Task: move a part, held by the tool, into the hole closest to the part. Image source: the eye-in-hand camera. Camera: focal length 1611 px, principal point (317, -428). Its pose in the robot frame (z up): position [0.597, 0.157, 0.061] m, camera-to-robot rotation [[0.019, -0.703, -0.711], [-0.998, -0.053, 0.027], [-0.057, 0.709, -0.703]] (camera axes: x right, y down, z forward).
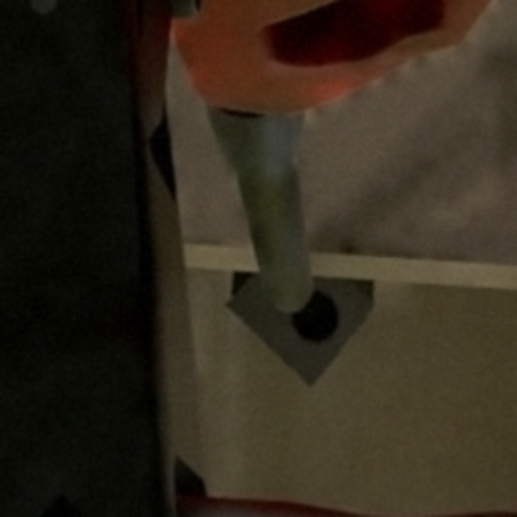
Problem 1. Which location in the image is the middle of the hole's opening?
(314, 314)

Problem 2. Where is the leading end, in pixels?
(288, 286)

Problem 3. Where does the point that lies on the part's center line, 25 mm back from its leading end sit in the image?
(284, 257)

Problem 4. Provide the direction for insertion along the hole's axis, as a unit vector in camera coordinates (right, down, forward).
[0.00, 0.45, 0.89]

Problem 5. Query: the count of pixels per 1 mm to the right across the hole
3.5

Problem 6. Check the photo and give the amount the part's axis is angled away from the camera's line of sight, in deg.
12

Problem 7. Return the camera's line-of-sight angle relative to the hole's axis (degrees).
2

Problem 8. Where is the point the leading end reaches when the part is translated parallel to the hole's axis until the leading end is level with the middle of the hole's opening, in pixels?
(296, 317)

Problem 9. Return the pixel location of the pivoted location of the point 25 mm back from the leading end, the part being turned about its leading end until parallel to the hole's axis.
(286, 278)

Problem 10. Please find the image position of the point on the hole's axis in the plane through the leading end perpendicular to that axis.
(313, 282)

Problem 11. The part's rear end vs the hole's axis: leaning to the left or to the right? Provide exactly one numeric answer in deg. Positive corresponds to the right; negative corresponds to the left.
-1

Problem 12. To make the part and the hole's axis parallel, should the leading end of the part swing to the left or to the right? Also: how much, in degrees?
1 deg left

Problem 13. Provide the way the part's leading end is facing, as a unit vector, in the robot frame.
[-0.99, -0.03, -0.17]

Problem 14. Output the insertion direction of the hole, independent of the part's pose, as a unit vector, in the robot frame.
[-0.95, 0.00, -0.30]

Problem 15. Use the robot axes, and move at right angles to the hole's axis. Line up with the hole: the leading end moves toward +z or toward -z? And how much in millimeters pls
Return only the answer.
1.0 mm -z

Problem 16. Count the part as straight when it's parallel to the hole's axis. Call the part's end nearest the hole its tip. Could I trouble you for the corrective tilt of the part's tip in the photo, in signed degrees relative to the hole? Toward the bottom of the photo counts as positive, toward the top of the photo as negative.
-8°

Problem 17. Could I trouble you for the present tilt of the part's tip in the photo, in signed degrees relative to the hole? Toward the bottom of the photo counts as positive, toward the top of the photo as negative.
+8°

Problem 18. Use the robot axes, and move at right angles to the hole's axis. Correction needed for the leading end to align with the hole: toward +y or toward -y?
-y

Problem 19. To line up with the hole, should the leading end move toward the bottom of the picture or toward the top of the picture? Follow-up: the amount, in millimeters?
0.7 mm up

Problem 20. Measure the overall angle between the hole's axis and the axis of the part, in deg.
8
